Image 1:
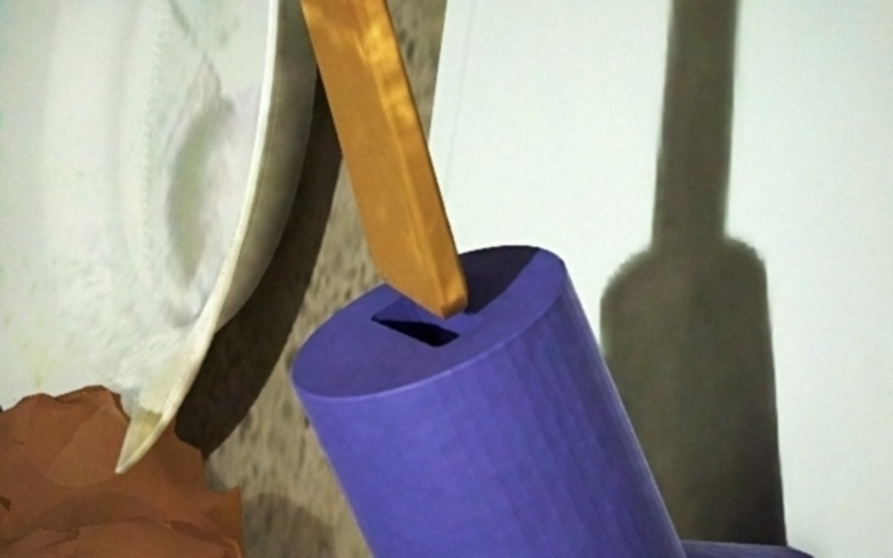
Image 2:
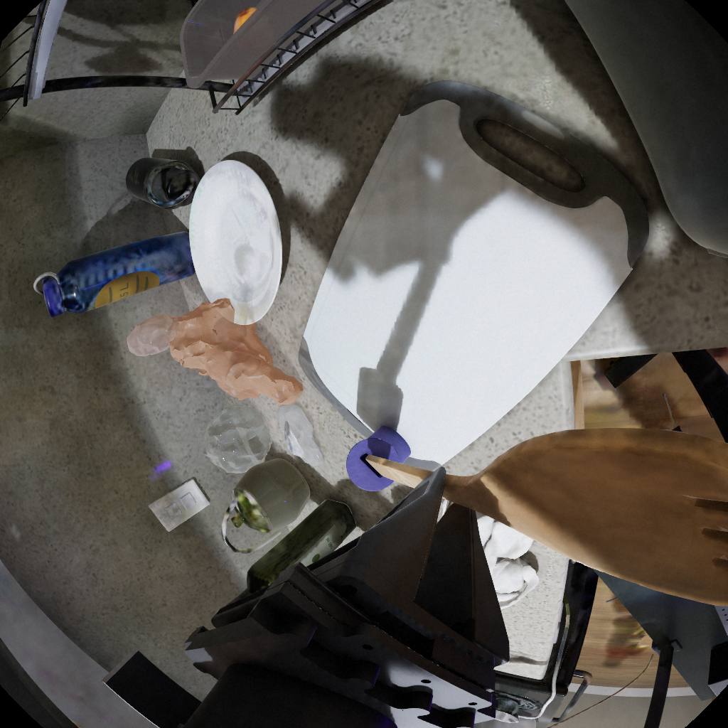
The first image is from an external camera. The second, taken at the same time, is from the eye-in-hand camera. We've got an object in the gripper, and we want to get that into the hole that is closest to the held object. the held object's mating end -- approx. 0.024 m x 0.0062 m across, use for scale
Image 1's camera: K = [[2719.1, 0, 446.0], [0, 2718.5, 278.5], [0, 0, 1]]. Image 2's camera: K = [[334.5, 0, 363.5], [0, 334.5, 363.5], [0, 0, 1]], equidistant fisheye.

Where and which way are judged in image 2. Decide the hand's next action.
Swing the object's rear end 10 degrees left and 5 degrees up in the image, pivoting on its leading end. Shift the object 1.9 mm left. Then guide it straight in.
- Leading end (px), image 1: x=425, y=295
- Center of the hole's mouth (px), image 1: x=426, y=318
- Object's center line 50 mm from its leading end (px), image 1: x=350, y=31
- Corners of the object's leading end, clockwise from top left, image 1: x=379, y=282, x=408, y=267, x=472, y=308, x=443, y=324
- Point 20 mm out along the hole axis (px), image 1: x=381, y=215
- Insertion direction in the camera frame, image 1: [0.37, 0.86, 0.35]
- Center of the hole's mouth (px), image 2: x=373, y=464
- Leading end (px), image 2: x=375, y=465
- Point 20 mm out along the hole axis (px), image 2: x=373, y=464
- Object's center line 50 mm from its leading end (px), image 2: x=389, y=470
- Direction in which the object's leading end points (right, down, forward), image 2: [-0.18, 0.22, 0.96]
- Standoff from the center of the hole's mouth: 4.5 mm
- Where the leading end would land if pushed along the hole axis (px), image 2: x=375, y=465
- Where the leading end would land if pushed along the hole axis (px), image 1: x=435, y=318

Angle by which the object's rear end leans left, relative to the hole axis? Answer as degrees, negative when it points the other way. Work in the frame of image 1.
-7
